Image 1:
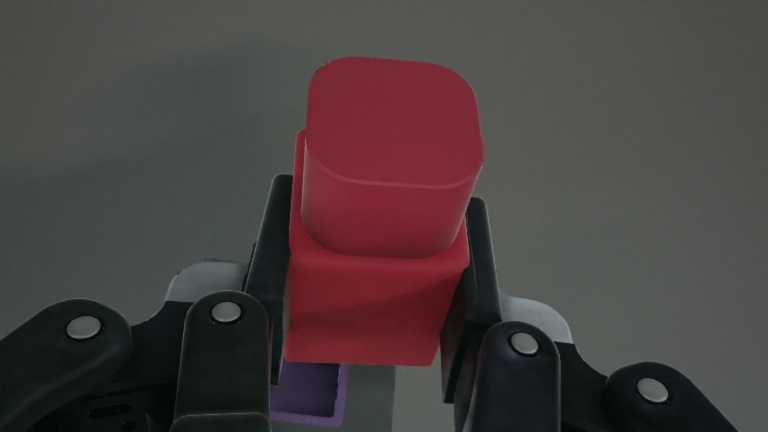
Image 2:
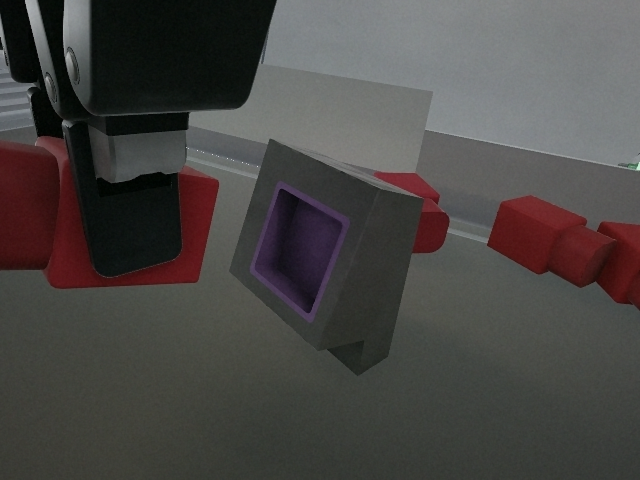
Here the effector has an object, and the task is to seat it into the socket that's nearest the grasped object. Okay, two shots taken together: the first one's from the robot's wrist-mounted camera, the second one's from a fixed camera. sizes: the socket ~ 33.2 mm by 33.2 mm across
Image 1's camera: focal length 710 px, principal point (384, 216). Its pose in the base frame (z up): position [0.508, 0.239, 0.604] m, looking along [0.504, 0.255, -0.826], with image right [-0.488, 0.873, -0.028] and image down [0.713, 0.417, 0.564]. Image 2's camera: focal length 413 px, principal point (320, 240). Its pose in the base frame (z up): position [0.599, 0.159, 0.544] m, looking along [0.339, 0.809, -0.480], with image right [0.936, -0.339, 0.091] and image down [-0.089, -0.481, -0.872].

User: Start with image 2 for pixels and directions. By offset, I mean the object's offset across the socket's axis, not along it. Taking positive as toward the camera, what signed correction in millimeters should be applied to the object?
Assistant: +16.6 mm
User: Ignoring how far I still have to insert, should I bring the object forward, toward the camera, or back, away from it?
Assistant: I should bring it forward.
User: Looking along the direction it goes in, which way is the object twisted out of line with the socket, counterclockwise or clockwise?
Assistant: It's twisted 5° counterclockwise out of line.
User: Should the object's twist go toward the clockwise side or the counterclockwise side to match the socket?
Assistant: clockwise
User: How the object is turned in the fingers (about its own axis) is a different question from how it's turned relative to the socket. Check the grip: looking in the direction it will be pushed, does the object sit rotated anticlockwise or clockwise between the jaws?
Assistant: It sits rotated anticlockwise between the jaws.
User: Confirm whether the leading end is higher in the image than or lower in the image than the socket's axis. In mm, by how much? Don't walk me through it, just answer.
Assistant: Higher, 8.1 mm
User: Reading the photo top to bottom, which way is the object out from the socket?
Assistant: Toward the top
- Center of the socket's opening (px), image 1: (278, 349)
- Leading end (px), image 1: (359, 299)
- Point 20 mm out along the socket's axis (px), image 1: (277, 311)
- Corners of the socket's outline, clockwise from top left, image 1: (227, 286), (348, 301), (334, 418), (199, 402)
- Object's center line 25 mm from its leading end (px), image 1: (372, 234)
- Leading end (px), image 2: (184, 217)
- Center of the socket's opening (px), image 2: (294, 248)
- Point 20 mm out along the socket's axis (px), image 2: (247, 247)
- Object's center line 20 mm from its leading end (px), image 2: (117, 212)
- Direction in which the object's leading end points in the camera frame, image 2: [0.69, 0.03, 0.73]
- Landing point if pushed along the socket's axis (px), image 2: (264, 224)
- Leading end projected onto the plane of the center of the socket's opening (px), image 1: (348, 361)
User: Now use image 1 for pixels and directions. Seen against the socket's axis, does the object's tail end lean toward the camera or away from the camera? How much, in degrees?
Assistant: 0°
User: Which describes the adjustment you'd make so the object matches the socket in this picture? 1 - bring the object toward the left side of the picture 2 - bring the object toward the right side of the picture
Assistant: 1
